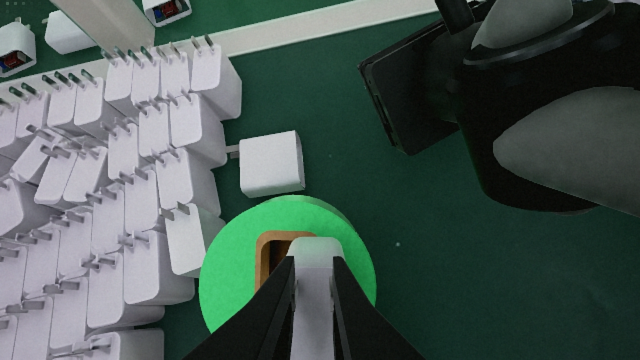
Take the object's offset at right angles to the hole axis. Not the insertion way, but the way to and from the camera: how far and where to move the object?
7.7 mm farther from the camera

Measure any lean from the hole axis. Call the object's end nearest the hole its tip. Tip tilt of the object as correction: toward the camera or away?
As correction, the tip should be tilted 2° away from the camera.

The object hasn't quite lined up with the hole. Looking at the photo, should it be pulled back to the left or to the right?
It should be pulled back to the left.

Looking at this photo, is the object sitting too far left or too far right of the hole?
It's sitting too far right.

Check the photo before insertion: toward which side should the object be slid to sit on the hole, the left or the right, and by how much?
The left, 14.4 mm
